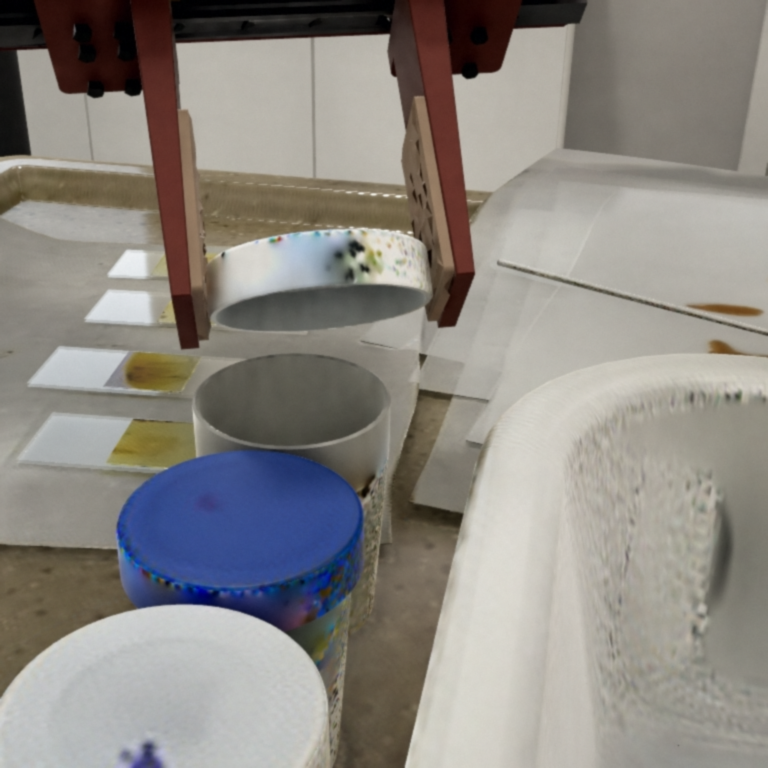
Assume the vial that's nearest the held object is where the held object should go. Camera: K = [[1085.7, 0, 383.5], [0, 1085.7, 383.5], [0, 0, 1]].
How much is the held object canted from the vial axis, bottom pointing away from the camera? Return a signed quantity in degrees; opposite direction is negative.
-36
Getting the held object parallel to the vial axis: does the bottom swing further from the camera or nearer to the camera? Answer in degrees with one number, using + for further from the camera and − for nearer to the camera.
36
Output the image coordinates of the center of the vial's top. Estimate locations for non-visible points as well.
x=292, y=396
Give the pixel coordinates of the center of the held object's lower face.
x=321, y=310
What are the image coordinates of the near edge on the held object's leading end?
x=315, y=285
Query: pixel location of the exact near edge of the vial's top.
x=291, y=448
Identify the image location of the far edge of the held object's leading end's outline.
x=326, y=329
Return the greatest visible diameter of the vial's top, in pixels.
199
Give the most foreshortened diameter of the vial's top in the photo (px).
95
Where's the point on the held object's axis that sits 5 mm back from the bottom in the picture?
x=318, y=284
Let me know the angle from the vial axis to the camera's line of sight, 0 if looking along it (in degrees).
61
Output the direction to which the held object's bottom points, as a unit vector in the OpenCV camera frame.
[0.10, 0.99, -0.13]
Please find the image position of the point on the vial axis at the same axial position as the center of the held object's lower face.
x=289, y=313
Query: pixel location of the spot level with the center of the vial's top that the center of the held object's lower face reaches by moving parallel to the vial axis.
x=322, y=392
